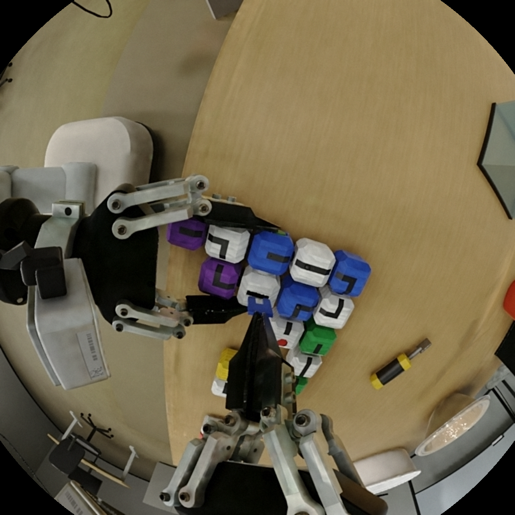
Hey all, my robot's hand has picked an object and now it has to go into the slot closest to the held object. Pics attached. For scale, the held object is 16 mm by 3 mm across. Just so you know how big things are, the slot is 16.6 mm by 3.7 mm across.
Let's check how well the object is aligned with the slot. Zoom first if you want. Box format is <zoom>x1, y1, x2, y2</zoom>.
<zoom>210, 260, 310, 360</zoom>
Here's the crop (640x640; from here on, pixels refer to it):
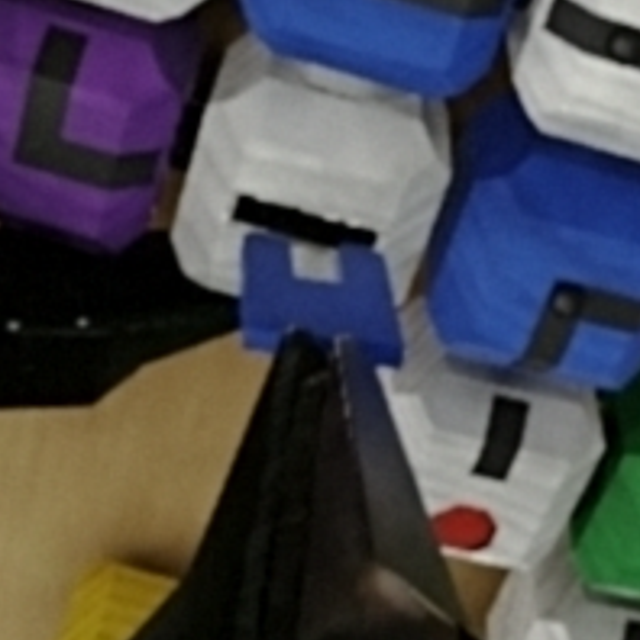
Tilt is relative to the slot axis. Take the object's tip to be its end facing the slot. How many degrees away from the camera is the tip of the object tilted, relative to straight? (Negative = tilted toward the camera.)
1.8°
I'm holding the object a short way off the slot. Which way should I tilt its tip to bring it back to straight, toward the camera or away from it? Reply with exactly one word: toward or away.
toward
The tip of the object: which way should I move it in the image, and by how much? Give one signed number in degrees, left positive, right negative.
-7.3°
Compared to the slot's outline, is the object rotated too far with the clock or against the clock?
against
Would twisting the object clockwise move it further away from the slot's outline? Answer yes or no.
No
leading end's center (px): [310, 242]
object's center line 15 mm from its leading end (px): [320, 311]
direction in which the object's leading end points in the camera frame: [-0.06, -0.31, 0.95]
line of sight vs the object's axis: 28.8°
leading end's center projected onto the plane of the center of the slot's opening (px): [312, 229]
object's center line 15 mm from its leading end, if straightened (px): [301, 313]
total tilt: 7.5°
